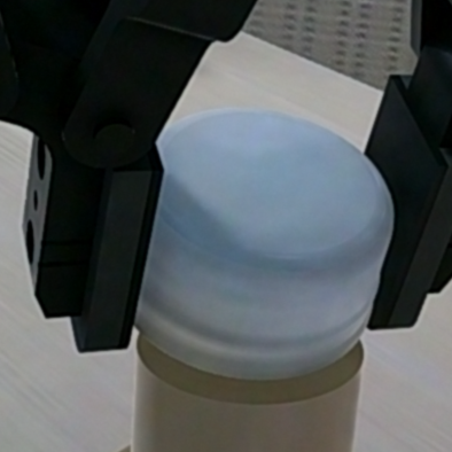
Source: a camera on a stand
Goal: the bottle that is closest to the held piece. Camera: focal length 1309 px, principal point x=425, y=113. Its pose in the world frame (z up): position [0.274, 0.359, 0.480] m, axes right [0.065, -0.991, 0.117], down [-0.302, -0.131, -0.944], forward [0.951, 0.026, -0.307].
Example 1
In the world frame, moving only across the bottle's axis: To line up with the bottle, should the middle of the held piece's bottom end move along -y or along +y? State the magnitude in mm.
-y, 2.8 mm
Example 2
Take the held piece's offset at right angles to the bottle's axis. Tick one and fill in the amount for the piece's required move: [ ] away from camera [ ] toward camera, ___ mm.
Toward camera, 5.2 mm
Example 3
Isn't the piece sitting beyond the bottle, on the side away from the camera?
Yes
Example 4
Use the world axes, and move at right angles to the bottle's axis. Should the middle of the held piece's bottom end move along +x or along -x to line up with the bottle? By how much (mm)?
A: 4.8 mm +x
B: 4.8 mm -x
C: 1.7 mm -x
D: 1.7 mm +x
B
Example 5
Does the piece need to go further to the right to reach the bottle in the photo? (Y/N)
Y
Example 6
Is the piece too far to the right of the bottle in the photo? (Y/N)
N
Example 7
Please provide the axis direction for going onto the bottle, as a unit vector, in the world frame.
[0.00, 0.00, -1.00]
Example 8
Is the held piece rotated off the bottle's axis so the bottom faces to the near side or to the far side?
Far side
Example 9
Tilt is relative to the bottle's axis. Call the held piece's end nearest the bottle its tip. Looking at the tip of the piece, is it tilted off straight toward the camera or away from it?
Away
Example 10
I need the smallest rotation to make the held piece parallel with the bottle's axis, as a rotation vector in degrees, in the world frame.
[-10, 16, 0]
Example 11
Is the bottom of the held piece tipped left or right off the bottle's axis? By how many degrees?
Left, 7.2°
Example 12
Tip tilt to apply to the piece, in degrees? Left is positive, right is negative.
-7.2°
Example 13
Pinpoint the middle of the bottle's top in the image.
x=251, y=344
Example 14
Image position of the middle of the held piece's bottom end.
x=243, y=282
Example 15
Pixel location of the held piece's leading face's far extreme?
x=255, y=200
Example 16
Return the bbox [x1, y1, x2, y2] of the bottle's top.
[136, 293, 364, 404]
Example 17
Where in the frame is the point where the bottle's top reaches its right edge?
x=365, y=351
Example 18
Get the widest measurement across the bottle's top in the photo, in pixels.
228 px
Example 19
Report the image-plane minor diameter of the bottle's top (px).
110 px
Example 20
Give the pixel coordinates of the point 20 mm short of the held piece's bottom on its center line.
x=268, y=185
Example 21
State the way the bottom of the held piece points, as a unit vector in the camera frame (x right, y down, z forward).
[-0.26, 0.79, 0.55]
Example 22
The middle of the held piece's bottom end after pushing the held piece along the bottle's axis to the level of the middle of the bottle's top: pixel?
x=240, y=327
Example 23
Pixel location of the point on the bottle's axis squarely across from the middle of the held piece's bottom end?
x=255, y=297
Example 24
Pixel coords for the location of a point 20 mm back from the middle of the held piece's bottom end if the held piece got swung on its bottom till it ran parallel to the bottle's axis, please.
x=253, y=163
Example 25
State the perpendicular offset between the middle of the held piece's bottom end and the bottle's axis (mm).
5.6 mm
